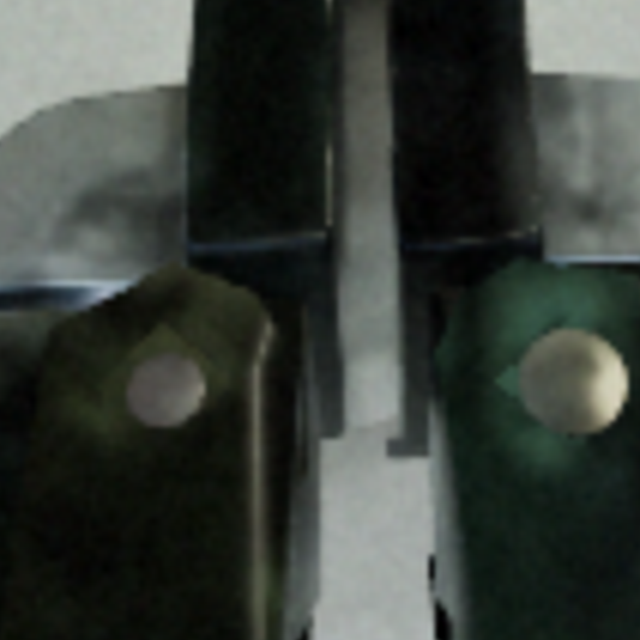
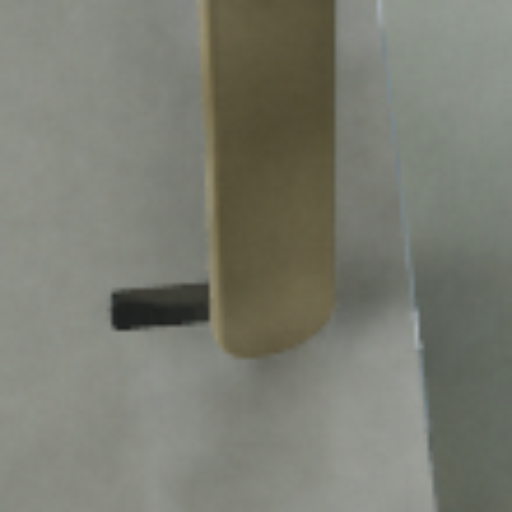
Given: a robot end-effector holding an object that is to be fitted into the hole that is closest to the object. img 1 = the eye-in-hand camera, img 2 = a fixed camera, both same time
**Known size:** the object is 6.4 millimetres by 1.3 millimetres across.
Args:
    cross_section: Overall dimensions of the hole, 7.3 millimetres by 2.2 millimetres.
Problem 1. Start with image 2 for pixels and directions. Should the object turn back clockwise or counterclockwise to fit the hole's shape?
clockwise

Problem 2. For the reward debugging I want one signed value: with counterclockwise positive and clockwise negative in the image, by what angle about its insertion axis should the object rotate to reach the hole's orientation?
-14.2°

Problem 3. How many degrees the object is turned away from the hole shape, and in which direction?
14.2° counterclockwise

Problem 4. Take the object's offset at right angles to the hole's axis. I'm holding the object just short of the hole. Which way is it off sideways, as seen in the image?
Right.

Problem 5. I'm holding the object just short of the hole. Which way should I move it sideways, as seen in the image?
Left.

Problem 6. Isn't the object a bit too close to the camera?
Yes

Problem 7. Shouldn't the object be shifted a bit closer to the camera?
No

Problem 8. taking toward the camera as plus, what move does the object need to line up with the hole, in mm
-3 mm

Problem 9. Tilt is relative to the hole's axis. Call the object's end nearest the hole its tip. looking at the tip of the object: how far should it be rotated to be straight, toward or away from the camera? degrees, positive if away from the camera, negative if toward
+10.8°

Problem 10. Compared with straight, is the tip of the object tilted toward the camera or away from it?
The tip is tilted 10.8° toward the camera.

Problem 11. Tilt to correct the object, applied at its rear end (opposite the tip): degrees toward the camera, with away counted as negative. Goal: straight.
10.8°
